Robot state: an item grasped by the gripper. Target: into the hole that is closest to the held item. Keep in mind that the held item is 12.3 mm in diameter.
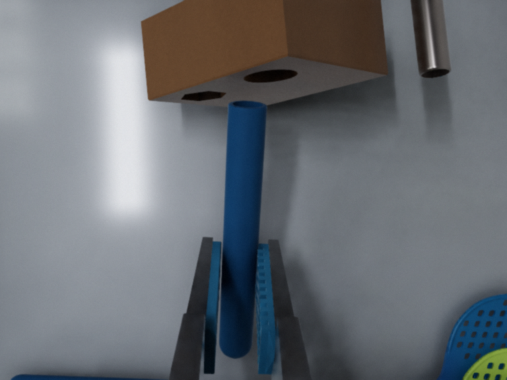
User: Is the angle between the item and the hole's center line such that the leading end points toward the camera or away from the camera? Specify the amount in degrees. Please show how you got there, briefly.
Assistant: If it were straight, the item would be seen about 80° from end-on
It's seen about 102° from end-on
Its tail end leans 102 - 80 = 22° away from the camera, so its leading end points toward the camera
=> 22° toward
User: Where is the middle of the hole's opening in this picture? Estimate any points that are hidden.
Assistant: (270, 76)
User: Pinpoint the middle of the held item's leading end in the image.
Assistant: (247, 104)
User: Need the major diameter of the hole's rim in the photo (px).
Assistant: 54
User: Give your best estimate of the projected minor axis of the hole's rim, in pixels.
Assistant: 12
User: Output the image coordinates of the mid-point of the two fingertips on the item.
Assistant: (239, 260)
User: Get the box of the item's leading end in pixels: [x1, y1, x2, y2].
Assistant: [228, 100, 267, 108]
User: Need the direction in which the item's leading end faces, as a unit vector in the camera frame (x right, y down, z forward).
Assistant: [0.05, -0.94, -0.35]
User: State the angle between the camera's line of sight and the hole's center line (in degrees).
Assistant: 78
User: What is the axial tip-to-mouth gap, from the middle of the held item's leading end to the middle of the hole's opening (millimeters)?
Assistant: 7.6
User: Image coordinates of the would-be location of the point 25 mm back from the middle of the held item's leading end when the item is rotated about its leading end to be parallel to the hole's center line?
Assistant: (255, 183)
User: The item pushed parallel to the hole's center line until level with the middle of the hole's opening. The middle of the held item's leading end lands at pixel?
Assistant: (245, 80)
